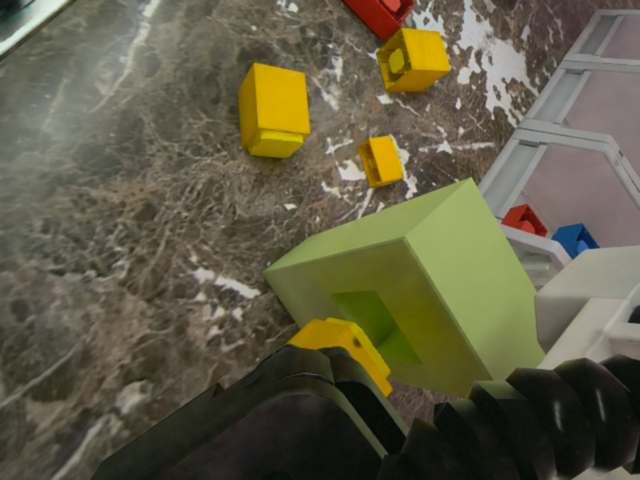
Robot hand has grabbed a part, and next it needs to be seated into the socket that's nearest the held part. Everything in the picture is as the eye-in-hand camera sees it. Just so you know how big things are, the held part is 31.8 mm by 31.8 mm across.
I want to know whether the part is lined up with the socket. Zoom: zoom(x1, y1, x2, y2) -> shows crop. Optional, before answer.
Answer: zoom(290, 250, 450, 410)
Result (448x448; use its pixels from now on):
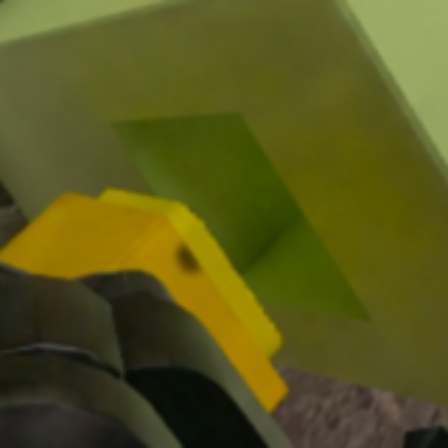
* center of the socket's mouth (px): [230, 214]
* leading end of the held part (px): [191, 262]
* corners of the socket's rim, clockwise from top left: [108, 122], [238, 112], [374, 322], [224, 296]
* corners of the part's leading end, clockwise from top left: [101, 185], [190, 202], [291, 348], [192, 312]
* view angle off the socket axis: 64.3°
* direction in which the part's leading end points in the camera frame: [0.71, -0.58, 0.40]
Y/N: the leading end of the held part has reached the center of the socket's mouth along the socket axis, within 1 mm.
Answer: no
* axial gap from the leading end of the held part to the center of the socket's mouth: 10 mm
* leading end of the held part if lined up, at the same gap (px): [188, 256]
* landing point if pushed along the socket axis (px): [233, 220]
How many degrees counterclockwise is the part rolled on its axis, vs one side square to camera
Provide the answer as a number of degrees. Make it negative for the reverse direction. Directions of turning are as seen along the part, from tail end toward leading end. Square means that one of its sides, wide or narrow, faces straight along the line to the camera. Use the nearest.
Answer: -27.7
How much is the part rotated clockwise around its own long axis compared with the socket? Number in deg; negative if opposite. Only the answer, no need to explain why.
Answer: +2.1
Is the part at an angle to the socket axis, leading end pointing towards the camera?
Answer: yes
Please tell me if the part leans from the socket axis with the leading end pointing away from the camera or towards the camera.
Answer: towards
